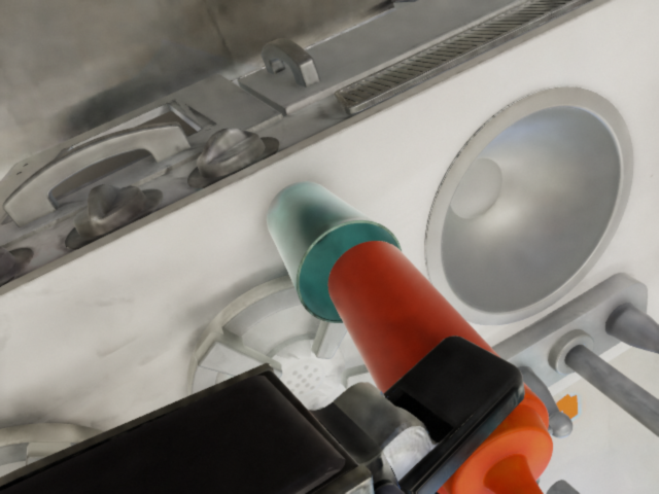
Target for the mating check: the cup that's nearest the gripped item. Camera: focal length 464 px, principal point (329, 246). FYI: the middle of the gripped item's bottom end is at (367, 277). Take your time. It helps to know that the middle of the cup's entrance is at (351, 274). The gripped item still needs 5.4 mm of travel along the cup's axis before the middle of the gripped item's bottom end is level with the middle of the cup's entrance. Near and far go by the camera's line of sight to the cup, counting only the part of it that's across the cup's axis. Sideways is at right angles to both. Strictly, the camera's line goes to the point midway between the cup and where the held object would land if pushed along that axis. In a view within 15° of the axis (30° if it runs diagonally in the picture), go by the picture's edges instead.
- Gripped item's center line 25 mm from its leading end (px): (392, 312)
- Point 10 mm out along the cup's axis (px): (361, 286)
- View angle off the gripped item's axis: 37°
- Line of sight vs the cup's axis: 37°
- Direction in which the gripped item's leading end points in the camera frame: [-0.28, -0.44, 0.85]
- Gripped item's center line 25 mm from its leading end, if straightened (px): (397, 310)
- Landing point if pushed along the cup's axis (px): (362, 271)
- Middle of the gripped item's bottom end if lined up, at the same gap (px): (357, 280)
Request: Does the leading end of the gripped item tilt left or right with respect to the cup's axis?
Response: Right
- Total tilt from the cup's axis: 4°
